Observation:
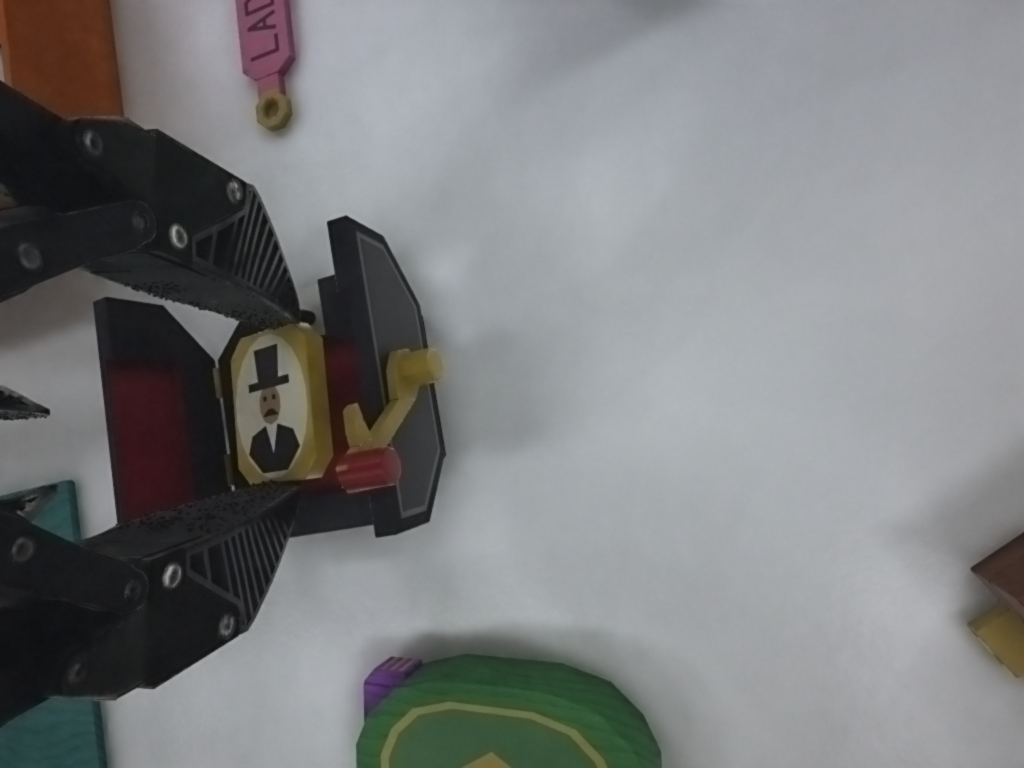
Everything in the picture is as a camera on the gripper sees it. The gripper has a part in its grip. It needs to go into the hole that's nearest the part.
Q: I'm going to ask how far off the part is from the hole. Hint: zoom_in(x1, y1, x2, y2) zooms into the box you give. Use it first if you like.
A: zoom_in(180, 290, 470, 580)
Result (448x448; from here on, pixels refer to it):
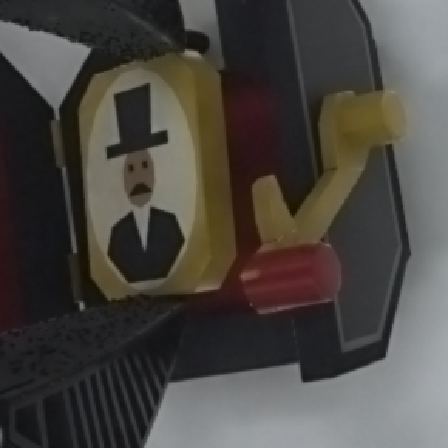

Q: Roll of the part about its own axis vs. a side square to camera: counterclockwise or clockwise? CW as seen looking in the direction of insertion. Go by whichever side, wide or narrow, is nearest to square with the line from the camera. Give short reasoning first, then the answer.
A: Across its leading end, its midline runs from (158, 65) to (178, 294)
Square to the camera, that would run from (170, 63) to (166, 295)
So it's rolled about 9° counterclockwise
=> counterclockwise

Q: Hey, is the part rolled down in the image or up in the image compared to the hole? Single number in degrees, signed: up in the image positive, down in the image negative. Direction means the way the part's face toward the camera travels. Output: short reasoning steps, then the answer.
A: Across its leading end, its midline runs from (158, 65) to (178, 294)
Matched to the hole, that would run from (155, 66) to (181, 294)
So it's rolled about 2° down in the image
=> -2

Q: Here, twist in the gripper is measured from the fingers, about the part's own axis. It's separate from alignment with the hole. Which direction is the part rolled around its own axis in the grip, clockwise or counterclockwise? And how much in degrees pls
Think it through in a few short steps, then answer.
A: Across its leading end, its midline runs from (158, 65) to (178, 294)
Square in the fingers, that would run from (169, 63) to (166, 295)
So it's rolled about 9° counterclockwise
=> counterclockwise, 9 degrees

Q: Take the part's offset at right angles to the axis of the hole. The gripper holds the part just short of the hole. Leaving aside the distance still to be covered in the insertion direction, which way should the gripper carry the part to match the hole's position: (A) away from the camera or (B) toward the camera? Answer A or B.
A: B

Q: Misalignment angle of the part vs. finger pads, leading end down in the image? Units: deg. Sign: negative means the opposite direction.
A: 0

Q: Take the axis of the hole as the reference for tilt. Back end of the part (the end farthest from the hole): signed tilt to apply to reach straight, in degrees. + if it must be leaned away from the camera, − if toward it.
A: -14°

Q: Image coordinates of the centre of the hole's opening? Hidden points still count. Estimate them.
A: (210, 197)

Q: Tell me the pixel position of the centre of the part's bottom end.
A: (168, 178)

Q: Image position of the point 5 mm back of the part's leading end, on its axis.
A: (147, 178)

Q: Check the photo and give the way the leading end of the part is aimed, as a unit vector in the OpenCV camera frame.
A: [0.54, 0.03, 0.84]

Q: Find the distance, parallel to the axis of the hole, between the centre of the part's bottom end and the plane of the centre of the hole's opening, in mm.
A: 10.6 mm

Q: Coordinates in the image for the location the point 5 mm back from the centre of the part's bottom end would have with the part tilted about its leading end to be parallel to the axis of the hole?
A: (152, 178)

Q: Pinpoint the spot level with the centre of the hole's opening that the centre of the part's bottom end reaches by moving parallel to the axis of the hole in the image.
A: (200, 179)

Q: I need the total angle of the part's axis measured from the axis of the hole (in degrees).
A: 14 degrees
